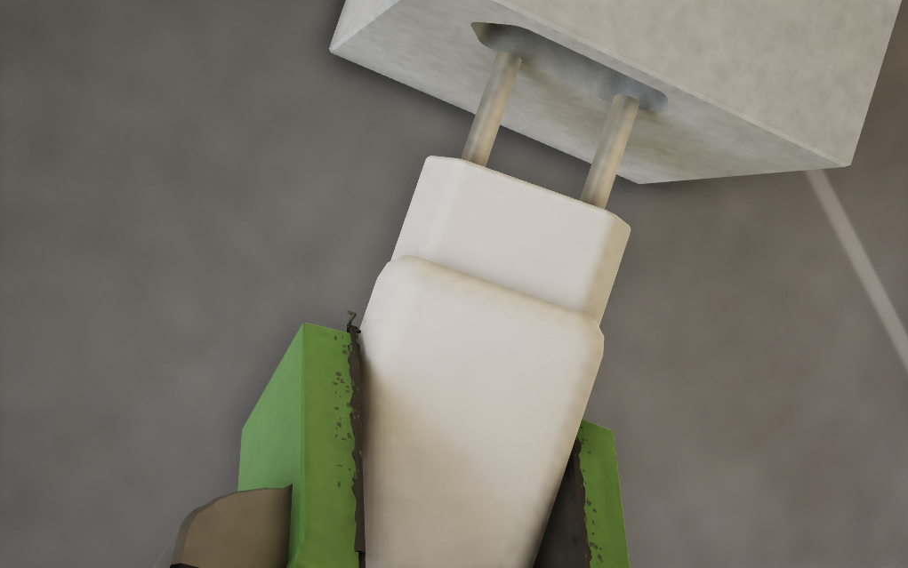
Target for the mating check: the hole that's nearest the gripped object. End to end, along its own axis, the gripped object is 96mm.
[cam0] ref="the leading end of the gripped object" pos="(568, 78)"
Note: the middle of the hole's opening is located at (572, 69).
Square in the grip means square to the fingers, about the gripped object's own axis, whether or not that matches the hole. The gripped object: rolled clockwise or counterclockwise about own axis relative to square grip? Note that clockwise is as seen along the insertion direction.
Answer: Counterclockwise
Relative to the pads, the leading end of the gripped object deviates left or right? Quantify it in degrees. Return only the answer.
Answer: Left, 1.2°
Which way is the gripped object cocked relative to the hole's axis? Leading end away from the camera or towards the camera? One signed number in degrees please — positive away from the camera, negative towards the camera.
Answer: -0.2
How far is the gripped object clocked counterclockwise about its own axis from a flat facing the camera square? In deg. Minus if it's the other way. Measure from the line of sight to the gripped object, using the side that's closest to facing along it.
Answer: -6.3
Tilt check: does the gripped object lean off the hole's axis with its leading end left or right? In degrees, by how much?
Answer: Right, 0.4°
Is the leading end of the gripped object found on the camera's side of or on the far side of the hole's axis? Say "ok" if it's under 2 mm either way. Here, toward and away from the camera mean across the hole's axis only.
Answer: Far side
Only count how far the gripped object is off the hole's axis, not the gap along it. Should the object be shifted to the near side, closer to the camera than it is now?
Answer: Yes
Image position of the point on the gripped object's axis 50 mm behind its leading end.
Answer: (457, 406)
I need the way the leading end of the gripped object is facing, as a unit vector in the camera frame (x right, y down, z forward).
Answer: [0.32, -0.94, 0.06]
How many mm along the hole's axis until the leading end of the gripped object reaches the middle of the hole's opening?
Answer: 0 mm
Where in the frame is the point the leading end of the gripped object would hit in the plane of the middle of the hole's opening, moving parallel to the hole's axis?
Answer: (569, 75)
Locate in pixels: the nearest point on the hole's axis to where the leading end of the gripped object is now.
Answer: (571, 71)
